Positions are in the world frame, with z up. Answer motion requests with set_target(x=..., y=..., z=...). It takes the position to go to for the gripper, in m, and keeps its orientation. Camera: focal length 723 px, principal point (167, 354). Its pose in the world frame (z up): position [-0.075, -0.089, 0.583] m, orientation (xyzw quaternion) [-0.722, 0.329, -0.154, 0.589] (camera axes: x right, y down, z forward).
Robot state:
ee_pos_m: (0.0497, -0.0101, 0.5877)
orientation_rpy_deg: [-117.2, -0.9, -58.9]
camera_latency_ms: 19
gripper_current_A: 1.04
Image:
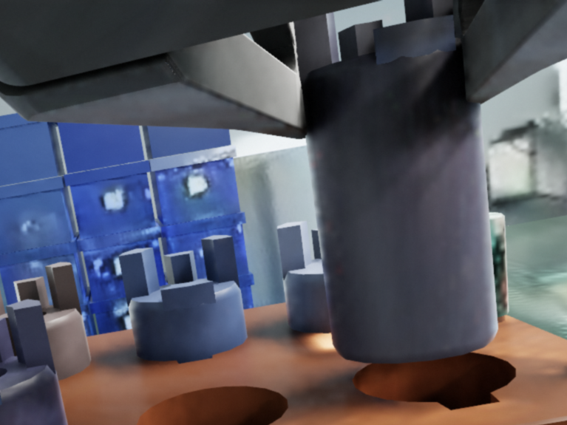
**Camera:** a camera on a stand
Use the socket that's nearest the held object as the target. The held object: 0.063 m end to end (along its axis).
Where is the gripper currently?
(0.0497, -0.0101, 0.5877)
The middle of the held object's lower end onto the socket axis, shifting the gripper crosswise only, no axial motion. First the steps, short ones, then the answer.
Now at (0.0497, -0.0101, 0.5877)
Move by (0.0008, -0.0040, 0.0000)
x: 0.0497 + 0.0008 = 0.0505
y: -0.0101 - 0.0040 = -0.0141
z: 0.5877 + 0.0000 = 0.5877
=> set_target(x=0.0505, y=-0.0141, z=0.5877)
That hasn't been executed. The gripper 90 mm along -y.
set_target(x=0.0497, y=-0.1001, z=0.5877)
